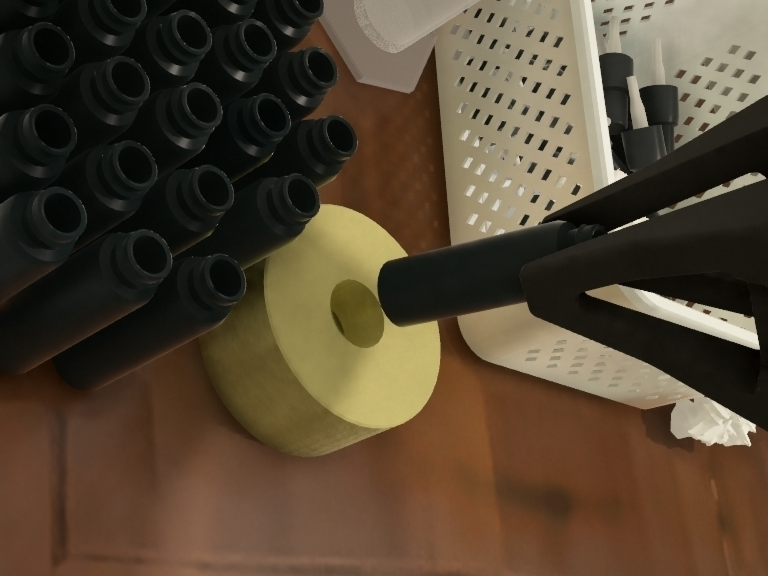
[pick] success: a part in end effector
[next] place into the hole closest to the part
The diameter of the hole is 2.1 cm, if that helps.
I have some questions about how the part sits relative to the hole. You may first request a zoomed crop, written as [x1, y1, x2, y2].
[180, 70, 570, 460]
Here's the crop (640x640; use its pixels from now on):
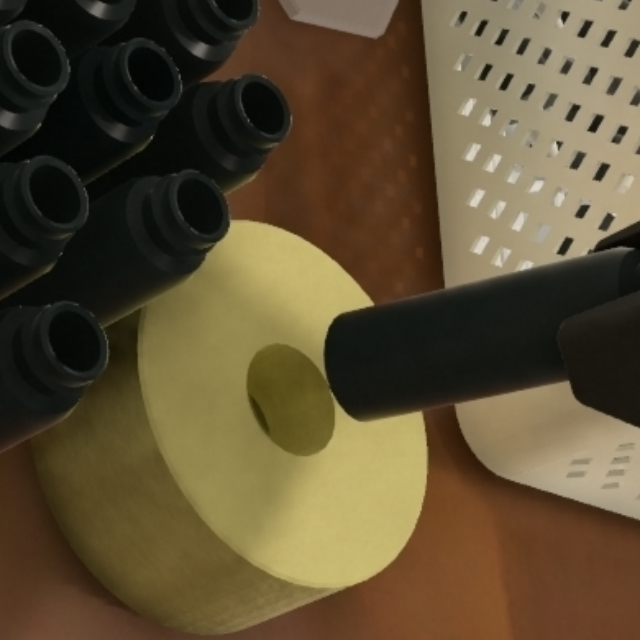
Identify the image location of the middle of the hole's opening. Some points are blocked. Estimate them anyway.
[291, 399]
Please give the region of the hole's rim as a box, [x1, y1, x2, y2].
[246, 343, 335, 456]
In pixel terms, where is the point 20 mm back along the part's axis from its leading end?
[453, 345]
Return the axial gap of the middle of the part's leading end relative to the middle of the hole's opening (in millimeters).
25.9
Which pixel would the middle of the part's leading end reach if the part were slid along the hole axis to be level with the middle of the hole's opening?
[251, 417]
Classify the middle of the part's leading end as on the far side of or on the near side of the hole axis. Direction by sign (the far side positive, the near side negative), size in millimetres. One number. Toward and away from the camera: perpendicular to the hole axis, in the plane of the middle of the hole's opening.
-11.4
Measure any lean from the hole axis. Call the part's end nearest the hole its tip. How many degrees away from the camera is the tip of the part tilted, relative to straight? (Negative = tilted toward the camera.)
-6°
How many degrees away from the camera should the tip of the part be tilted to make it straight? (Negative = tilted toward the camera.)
6°
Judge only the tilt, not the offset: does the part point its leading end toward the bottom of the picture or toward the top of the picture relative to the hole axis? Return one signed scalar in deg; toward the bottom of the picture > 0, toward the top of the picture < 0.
-11
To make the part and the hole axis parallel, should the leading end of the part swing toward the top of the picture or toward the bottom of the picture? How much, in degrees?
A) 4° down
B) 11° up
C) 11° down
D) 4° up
C
